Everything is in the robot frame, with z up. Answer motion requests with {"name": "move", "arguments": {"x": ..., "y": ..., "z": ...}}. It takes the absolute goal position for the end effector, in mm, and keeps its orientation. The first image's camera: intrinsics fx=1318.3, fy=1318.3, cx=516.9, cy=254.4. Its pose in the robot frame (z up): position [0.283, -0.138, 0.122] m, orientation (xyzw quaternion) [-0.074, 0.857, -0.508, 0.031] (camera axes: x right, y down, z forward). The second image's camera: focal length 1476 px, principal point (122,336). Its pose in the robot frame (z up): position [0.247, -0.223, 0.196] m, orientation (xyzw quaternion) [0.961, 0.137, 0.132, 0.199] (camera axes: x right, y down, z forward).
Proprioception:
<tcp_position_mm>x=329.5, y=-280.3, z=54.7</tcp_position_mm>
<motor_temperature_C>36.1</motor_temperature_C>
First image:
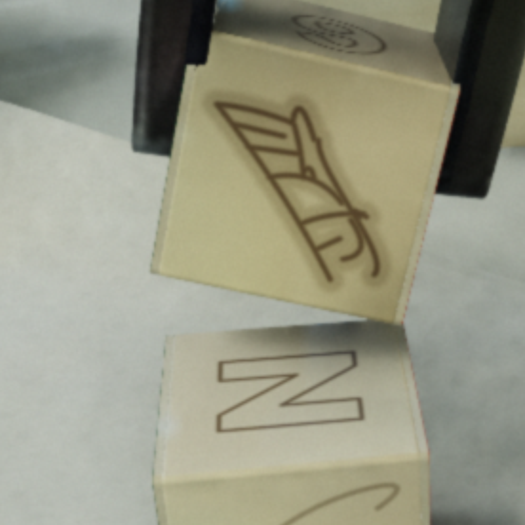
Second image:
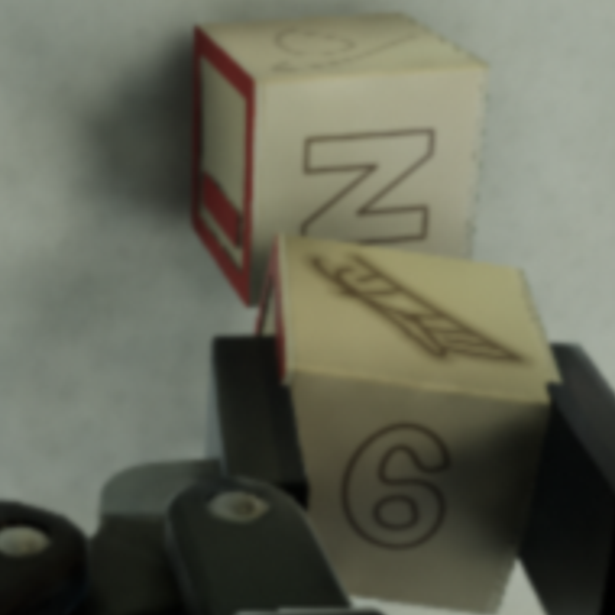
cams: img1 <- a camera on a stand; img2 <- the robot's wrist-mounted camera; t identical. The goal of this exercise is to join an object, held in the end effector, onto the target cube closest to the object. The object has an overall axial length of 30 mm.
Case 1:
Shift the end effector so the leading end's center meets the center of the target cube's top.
{"name": "move", "arguments": {"x": 324.3, "y": -262.5, "z": 47.2}}
